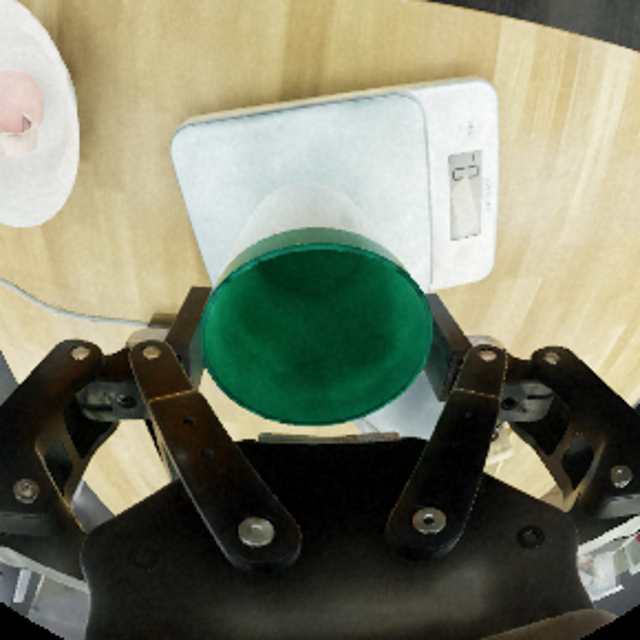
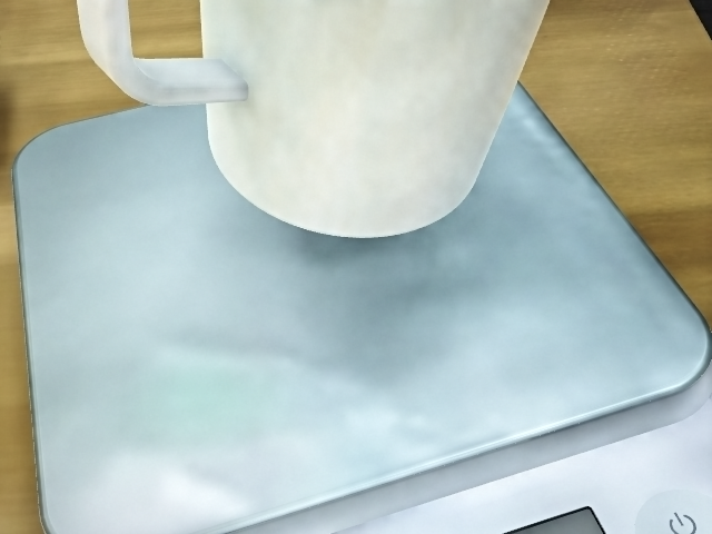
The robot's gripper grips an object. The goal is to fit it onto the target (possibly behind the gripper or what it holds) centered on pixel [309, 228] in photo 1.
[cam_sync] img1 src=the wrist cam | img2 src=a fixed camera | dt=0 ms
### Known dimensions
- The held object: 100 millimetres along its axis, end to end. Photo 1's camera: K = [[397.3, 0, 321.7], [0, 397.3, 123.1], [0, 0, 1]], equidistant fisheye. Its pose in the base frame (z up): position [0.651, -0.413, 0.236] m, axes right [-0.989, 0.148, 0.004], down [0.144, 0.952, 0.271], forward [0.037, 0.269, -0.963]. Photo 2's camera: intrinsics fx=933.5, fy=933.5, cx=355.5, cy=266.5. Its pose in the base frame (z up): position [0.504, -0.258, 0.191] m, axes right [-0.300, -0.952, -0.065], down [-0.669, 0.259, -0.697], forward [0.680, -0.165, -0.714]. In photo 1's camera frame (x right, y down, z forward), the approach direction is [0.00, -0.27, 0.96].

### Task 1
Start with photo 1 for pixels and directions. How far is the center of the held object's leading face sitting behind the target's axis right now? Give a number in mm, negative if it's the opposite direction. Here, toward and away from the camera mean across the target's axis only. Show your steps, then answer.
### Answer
Photo 1: leading end at (306, 239), target at (309, 228)
Photo 2: leading end at (344, 143), target at (318, 232)
Let g be the gap along the axis, d the offset away from photo 1's camera, and s the offset to the right in photo 1
s ≈ -1.6 mm
In photo 1 it looks 5.8 mm out along the axis: 0.51 g + 0.86 d + 0.01 s = 5.8
In photo 2 it looks 20.1 mm out along the axis: 0.73 g + 0.01 d - 0.68 s = 20.1
Solving: g = 26.2 mm, d = -8.8 mm
=> -8.8
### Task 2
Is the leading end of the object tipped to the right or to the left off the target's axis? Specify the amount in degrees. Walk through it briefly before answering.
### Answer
Leading end at (306, 239)
50 mm back along its center line: (310, 281)
If it were straight, that would be at (302, 299)
The difference has a component of 6.8 px to the right
At about 2.35 px/mm, that's 6.8 / 2.35 = 2.9 mm
Its rear end leans asin(2.9 / 50) = 3° that way, so its leading end points to the left
=> left, 3 deg
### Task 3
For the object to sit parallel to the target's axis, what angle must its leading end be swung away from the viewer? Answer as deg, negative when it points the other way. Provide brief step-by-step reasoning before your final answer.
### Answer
If it were straight, the object would be seen about 32° from end-on
It's seen about 21° from end-on
Its rear end leans 32 - 21 = 11° toward the viewer, so its leading end points away from the viewer
=> -11
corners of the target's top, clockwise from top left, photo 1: (162, 128), (423, 89), (432, 301), (225, 324)
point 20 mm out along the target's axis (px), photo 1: (309, 246)
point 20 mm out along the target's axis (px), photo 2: (310, 172)
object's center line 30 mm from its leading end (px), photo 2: (363, 36)
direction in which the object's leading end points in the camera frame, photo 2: [-0.14, 0.66, 0.74]
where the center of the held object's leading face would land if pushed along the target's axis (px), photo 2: (352, 224)
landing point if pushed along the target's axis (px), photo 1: (307, 215)
